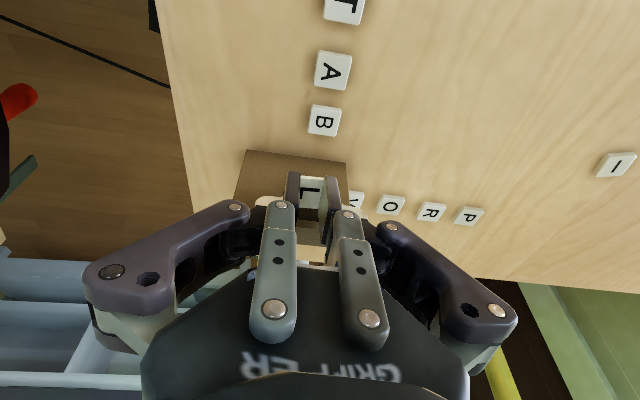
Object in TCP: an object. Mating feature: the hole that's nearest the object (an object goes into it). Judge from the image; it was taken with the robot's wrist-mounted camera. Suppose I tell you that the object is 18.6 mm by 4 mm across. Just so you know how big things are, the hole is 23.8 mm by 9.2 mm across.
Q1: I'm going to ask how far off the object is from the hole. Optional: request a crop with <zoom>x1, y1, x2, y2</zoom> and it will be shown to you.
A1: <zoom>240, 150, 350, 260</zoom>
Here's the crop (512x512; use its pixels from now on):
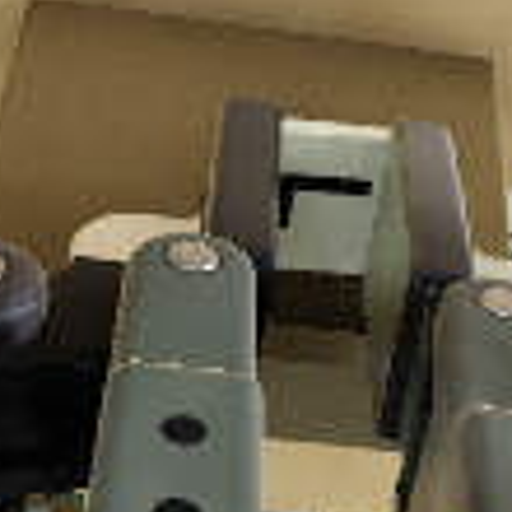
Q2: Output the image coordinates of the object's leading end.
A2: (307, 265)
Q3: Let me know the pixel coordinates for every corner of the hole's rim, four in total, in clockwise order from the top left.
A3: (244, 264), (430, 286), (432, 341), (239, 320)
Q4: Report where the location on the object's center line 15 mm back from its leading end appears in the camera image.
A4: (327, 155)
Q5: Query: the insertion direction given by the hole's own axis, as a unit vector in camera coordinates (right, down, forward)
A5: [-0.17, 0.69, 0.71]
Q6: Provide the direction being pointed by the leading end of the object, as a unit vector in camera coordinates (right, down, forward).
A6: [-0.18, 0.89, 0.42]
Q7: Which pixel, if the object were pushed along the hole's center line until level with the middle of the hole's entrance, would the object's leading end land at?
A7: (305, 275)
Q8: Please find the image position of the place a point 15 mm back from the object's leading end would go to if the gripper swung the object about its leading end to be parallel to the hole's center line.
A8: (325, 179)
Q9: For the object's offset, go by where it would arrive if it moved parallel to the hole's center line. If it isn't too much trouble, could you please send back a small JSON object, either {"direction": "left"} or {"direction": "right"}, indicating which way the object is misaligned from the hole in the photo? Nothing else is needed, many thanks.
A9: {"direction": "left"}
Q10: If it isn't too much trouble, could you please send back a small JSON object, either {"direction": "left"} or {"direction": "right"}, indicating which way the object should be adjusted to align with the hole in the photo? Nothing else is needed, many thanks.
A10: {"direction": "right"}
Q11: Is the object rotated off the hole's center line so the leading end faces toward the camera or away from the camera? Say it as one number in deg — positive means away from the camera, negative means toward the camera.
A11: -20
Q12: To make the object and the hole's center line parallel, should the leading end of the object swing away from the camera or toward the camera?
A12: Away
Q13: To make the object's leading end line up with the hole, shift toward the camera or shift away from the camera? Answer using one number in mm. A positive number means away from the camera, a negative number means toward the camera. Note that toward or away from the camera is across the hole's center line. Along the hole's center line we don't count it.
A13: -3
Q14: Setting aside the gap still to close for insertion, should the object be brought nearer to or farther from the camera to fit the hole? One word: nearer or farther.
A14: nearer
